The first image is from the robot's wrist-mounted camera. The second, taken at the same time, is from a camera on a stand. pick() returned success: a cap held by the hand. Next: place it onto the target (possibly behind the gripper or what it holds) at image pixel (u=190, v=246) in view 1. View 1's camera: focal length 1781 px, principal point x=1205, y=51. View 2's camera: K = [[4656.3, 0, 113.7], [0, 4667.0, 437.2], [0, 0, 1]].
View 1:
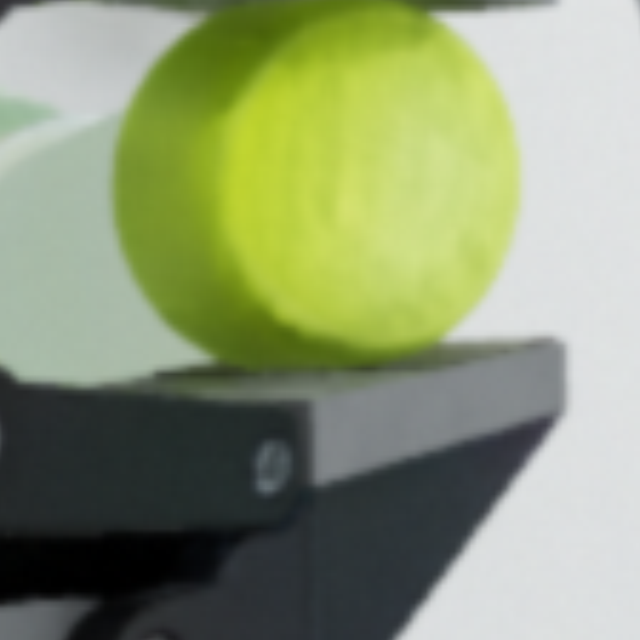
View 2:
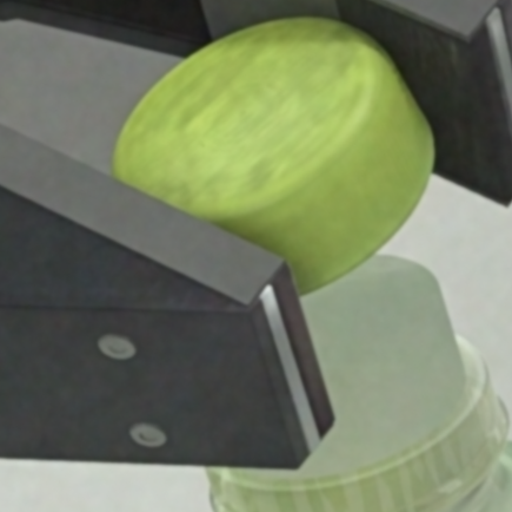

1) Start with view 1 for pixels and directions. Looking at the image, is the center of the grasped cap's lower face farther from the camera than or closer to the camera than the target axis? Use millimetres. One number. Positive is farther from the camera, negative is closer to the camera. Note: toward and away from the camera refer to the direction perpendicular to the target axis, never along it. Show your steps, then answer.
View 1: leading end at x=290, y=184, target at x=190, y=246
View 2: leading end at x=290, y=199, target at x=315, y=323
Let g be the gap along the axis, d the offset away from view 1's camera, and s the offset downward in view 1
s ≈ -1.5 mm
In view 1 it looks 8.5 mm out along the axis: 0.58 g + 0.81 d + 0.01 s = 8.5
In view 2 it looks 12.4 mm out along the axis: 0.88 g - 0.27 d - 0.4 s = 12.4
Solving: g = 13.6 mm, d = 0.7 mm
=> 0.7
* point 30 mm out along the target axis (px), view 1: x=423, y=147
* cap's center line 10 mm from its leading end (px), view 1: x=375, y=178
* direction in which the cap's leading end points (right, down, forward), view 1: [-0.90, 0.08, 0.42]
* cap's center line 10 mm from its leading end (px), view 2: x=250, y=126
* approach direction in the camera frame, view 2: [0.29, 0.82, 0.49]
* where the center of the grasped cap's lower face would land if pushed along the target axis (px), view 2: x=327, y=315
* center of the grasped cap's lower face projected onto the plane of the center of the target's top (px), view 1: x=189, y=227
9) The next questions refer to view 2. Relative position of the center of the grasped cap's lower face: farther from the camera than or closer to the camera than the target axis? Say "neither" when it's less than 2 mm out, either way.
neither
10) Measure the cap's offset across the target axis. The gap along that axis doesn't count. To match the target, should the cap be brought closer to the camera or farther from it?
Closer
